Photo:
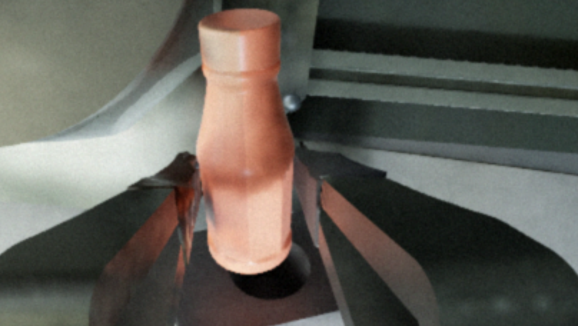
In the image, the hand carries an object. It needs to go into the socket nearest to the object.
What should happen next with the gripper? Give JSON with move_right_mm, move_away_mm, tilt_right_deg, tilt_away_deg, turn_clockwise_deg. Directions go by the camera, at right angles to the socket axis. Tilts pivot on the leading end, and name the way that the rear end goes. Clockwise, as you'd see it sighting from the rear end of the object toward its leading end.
{"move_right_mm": 6.7, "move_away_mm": -0.5, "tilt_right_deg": 0, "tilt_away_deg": 0, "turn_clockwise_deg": 0}
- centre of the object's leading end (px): (249, 243)
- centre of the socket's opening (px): (269, 265)
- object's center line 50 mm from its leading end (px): (243, 117)
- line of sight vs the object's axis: 43°
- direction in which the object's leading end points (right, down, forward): [0.06, 0.78, 0.62]
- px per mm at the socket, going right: 2.7
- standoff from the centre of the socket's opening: 1.13 cm
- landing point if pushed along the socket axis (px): (250, 264)
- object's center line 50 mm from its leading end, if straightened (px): (243, 117)
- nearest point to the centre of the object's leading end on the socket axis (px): (268, 244)
